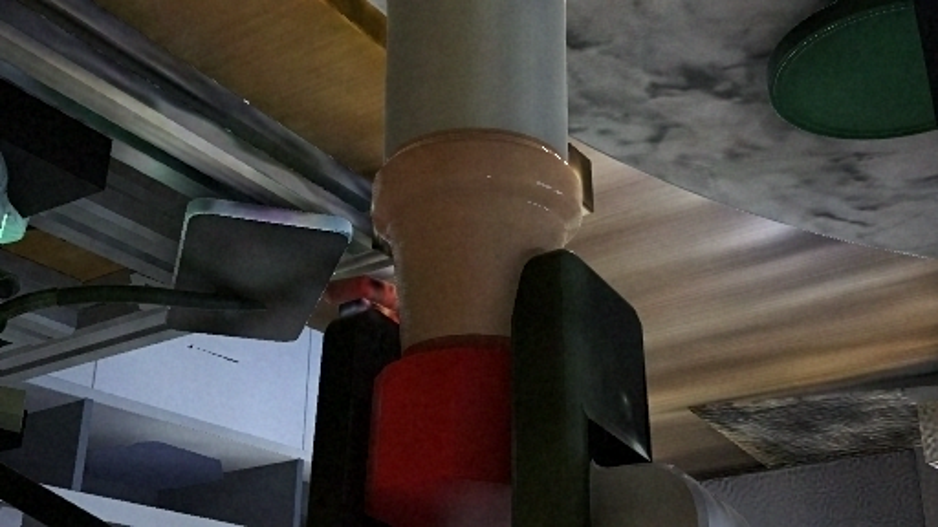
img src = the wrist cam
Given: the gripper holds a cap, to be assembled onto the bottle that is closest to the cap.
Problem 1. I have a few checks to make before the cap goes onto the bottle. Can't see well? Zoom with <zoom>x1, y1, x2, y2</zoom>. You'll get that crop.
<zoom>360, 257, 630, 527</zoom>
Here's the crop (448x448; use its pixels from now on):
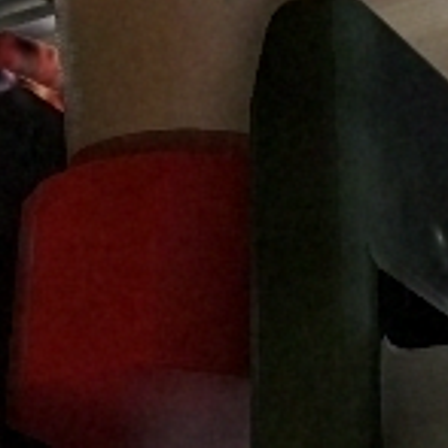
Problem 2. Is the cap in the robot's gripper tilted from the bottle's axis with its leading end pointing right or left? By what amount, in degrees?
1.1° right
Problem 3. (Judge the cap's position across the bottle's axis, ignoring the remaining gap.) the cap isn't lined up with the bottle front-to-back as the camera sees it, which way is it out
back, away from the camera
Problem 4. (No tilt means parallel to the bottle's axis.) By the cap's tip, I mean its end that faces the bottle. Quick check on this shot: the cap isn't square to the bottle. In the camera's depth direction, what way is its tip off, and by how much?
Away from the camera, 6.7°
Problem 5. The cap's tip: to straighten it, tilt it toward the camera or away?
Toward, by 6.7°.
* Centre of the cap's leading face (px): [185, 222]
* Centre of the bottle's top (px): [191, 170]
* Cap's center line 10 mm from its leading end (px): [181, 353]
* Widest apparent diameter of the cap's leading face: 328 px
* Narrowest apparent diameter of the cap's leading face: 130 px
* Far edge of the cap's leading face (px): [184, 284]
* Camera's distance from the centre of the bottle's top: 13.4 cm
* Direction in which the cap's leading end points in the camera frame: [0.03, -0.87, 0.50]
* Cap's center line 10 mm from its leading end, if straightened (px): [184, 358]
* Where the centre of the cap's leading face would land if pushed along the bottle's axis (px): [185, 187]
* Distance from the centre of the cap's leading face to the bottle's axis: 3.9 mm
